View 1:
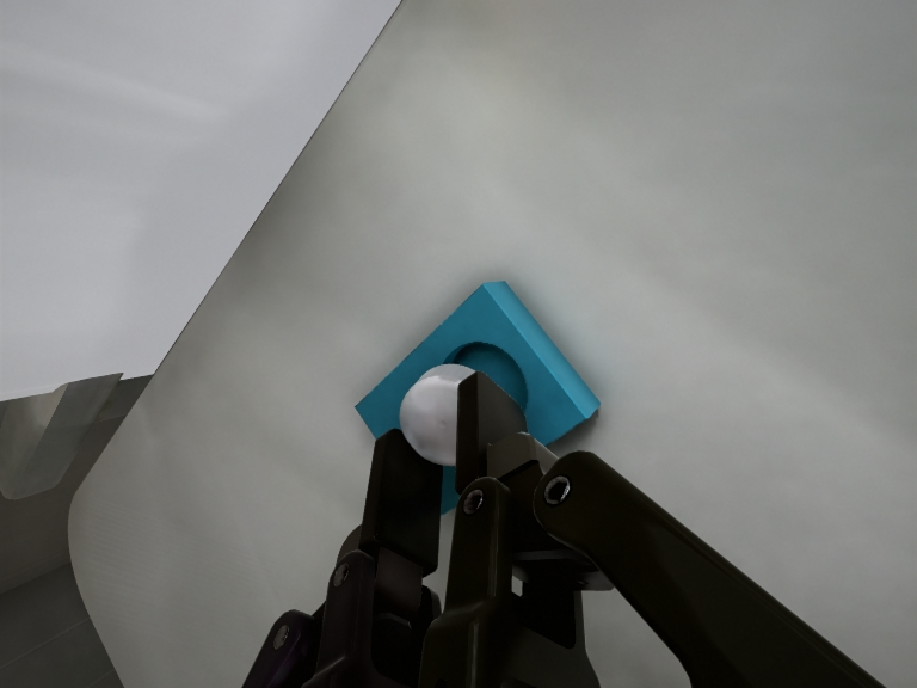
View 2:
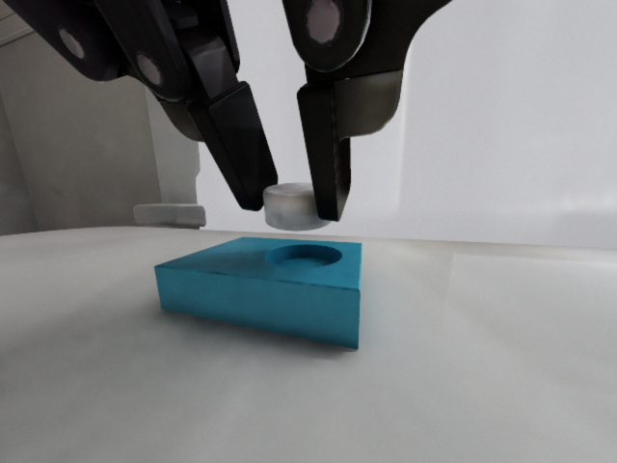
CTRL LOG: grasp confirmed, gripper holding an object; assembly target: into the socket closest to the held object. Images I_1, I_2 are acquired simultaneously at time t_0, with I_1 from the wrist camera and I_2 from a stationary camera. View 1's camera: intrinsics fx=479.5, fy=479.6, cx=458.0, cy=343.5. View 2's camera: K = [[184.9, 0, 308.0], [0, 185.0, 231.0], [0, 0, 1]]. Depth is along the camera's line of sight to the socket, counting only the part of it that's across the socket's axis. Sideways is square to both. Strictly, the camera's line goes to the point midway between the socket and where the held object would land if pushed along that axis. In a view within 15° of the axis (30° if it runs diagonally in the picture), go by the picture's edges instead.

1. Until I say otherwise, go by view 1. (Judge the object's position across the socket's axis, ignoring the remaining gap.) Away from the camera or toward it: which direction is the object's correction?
Toward the camera.

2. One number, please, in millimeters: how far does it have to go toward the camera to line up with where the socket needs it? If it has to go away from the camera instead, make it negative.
+1.6 mm

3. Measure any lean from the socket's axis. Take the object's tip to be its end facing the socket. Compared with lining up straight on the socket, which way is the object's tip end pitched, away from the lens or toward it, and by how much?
Away from the lens, 6°

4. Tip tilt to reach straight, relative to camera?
6° toward the camera.

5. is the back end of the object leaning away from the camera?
no

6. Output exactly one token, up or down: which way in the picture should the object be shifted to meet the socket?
up

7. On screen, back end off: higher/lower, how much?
Lower, 12°

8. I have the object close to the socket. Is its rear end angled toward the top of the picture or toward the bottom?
Bottom
